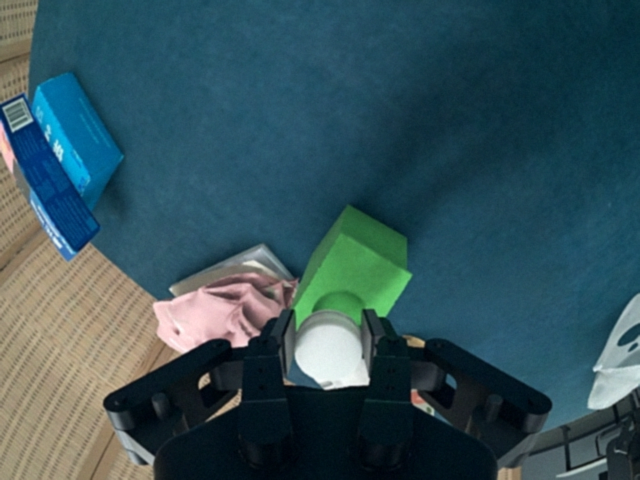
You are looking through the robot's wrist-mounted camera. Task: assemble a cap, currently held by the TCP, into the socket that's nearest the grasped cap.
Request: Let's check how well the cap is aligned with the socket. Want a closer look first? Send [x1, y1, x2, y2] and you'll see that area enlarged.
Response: [280, 280, 410, 410]
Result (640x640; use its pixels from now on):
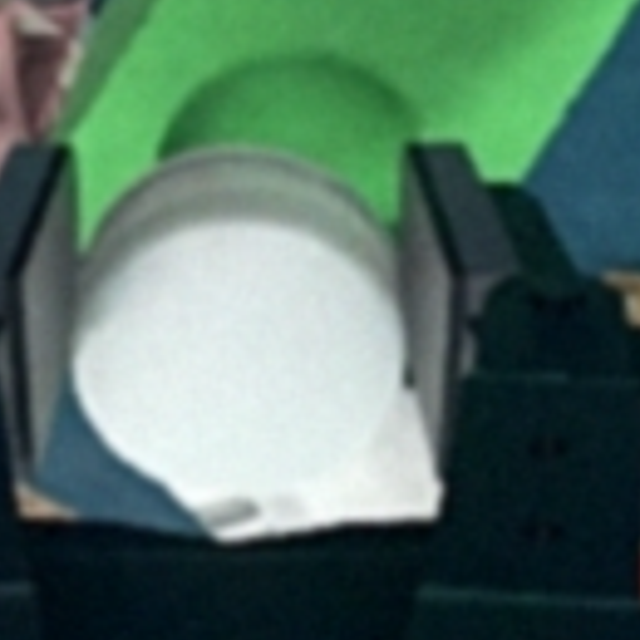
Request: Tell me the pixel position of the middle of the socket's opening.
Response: (293, 181)
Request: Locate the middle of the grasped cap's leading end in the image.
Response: (239, 291)
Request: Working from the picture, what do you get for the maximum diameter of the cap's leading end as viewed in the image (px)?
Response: 318 px
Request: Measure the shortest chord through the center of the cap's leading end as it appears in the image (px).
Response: 280 px
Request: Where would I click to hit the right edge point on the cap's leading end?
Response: (399, 281)
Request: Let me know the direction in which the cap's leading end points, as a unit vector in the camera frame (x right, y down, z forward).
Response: [0.03, -0.09, 1.00]
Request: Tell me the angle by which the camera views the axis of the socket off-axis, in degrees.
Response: 22 degrees
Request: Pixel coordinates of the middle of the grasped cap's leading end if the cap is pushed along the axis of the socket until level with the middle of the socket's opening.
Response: (238, 194)
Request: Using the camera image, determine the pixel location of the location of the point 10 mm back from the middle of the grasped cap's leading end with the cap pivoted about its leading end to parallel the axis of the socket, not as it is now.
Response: (239, 329)
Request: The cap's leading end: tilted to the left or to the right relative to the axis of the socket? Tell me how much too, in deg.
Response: 0 degrees
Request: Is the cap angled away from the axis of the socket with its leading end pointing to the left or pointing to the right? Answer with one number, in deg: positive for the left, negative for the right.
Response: 0
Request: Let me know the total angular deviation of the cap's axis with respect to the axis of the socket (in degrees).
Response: 0 degrees
